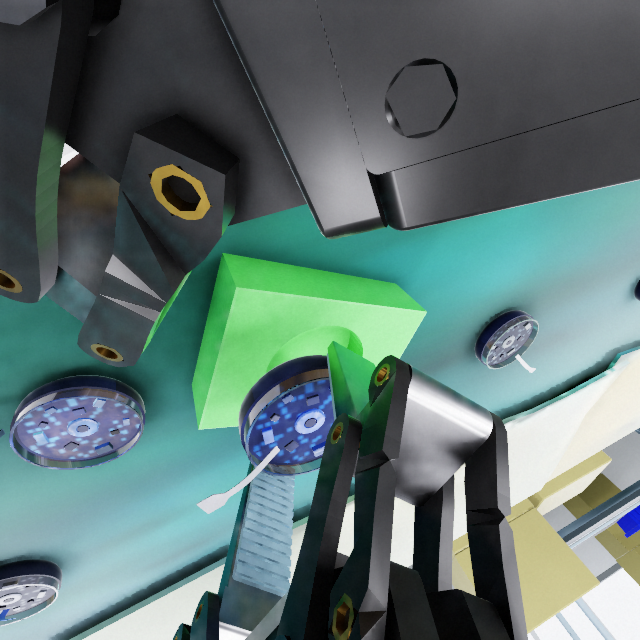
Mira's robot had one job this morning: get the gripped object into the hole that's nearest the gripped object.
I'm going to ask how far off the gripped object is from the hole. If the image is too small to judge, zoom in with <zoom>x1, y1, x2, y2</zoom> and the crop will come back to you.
<zoom>70, 230, 430, 590</zoom>
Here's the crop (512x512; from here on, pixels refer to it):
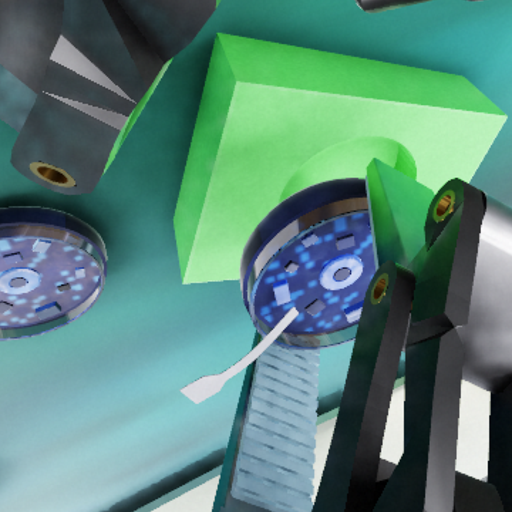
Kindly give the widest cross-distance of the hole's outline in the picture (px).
151
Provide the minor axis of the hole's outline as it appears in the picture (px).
97
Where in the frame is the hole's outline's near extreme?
(327, 147)
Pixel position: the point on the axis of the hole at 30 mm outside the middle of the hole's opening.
(378, 247)
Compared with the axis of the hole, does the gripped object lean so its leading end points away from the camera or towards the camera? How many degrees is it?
5 degrees away
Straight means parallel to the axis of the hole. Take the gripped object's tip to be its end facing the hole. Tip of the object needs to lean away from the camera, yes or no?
No
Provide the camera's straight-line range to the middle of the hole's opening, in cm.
21.7 cm
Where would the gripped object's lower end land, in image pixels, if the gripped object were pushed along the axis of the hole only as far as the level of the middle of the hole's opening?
(300, 183)
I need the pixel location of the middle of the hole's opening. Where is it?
(350, 197)
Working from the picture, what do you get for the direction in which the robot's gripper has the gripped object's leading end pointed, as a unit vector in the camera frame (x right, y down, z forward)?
[-0.35, -0.51, 0.79]
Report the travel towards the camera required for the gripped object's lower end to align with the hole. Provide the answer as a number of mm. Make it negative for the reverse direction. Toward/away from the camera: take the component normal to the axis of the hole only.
-22.4
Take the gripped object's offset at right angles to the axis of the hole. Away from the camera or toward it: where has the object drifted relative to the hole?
Toward it
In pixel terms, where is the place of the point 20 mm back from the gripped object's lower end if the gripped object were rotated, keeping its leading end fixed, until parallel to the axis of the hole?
(348, 287)
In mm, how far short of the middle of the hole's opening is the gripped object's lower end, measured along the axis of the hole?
33.0 mm
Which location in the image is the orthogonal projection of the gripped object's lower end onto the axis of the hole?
(381, 252)
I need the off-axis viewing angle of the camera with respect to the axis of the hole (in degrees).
50
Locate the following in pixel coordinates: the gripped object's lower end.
(327, 242)
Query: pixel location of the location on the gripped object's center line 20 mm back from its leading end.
(346, 284)
